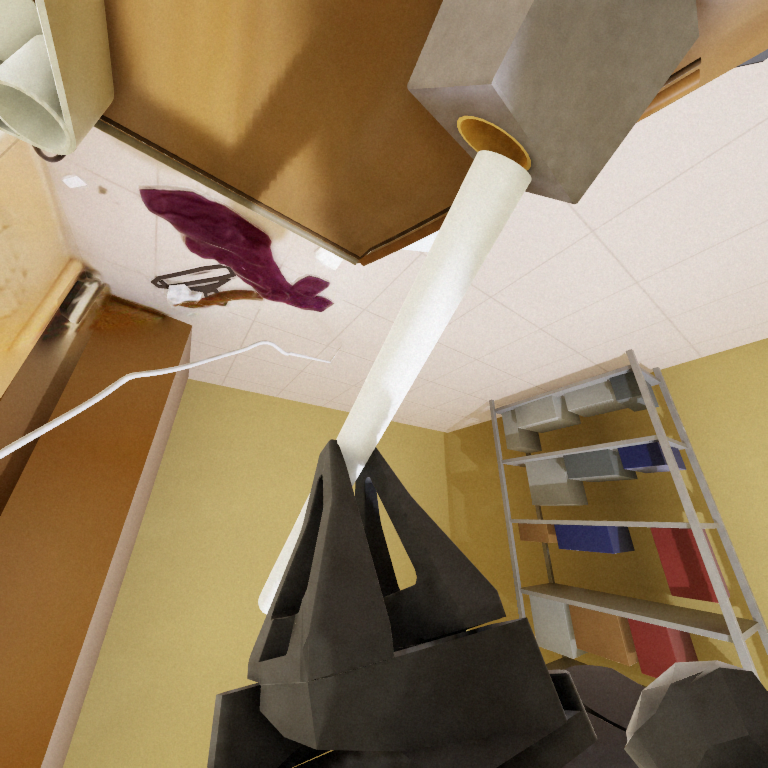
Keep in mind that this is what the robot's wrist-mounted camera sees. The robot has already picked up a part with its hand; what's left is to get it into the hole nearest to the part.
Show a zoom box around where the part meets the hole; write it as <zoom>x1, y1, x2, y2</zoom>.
<zoom>270, 40, 610, 380</zoom>
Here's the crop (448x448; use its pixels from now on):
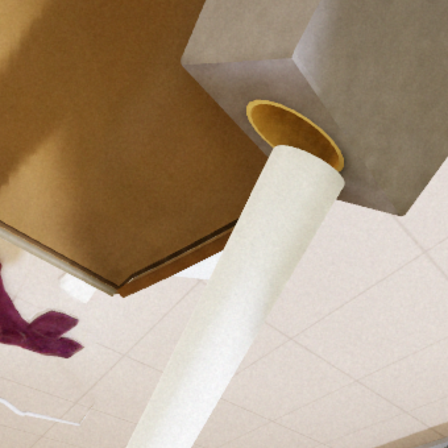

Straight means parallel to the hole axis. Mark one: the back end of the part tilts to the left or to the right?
right

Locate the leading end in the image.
(308, 167)

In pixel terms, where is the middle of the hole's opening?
(294, 139)

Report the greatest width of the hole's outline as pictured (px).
103 px

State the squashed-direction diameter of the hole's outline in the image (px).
40 px

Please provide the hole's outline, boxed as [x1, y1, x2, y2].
[250, 103, 339, 170]

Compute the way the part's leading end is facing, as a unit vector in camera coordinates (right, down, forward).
[0.42, -0.79, -0.44]

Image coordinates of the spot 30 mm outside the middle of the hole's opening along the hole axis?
(216, 276)

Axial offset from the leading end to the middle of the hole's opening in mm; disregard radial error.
2.7 mm

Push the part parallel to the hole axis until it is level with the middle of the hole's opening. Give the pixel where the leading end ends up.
(316, 154)
